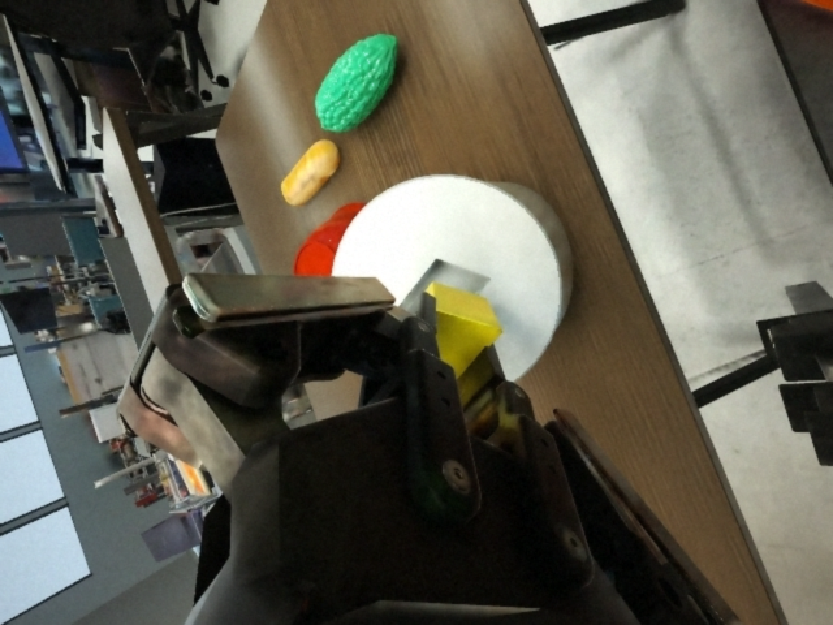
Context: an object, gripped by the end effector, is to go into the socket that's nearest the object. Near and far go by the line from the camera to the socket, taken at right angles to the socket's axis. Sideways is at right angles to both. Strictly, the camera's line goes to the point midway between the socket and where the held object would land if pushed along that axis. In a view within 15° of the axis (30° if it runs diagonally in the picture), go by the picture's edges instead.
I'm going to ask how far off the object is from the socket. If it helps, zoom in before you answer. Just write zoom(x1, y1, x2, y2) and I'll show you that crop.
zoom(330, 230, 510, 410)
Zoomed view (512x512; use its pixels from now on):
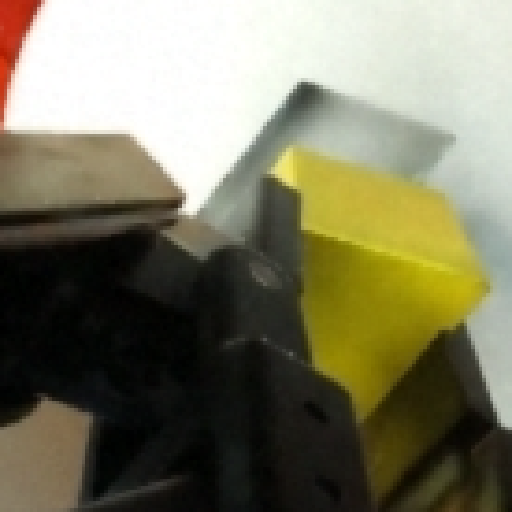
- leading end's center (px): (299, 253)
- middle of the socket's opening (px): (310, 191)
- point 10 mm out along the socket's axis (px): (303, 203)
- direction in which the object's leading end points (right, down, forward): [0.03, -0.37, 0.93]
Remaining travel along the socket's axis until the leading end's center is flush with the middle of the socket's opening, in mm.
Can't tell exactly from nearly end-on: probably 8 to 29 mm. A look from the side would settle it.
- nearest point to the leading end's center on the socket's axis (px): (298, 211)
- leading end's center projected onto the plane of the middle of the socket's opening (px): (310, 231)
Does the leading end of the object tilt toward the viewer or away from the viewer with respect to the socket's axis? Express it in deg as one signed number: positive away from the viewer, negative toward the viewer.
-2
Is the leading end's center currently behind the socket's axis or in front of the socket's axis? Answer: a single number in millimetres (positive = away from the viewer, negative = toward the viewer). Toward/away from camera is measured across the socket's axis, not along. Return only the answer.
+6.7
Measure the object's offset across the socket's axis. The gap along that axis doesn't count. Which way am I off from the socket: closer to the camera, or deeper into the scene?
Deeper into the scene.
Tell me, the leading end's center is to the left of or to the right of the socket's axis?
right
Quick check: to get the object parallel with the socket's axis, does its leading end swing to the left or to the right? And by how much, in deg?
right, 12°
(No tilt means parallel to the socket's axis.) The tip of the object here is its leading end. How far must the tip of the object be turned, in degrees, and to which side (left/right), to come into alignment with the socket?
12 degrees, right
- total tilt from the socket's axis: 12°
